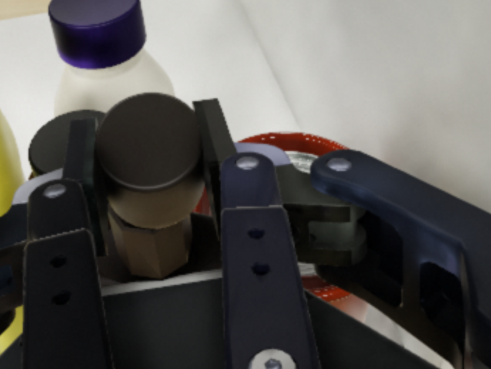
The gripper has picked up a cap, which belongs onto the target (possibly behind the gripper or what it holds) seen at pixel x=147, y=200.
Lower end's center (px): (154, 179)
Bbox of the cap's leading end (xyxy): [105, 134, 205, 229]

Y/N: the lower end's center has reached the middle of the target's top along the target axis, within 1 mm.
No
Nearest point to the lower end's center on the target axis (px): (143, 180)
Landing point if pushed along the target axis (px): (158, 198)
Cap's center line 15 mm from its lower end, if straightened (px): (148, 144)

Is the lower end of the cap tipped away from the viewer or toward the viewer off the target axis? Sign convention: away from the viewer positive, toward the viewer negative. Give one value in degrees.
16.0

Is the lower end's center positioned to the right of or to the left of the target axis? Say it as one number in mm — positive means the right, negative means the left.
3

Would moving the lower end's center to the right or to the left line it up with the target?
Left
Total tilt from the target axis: 16.0 degrees
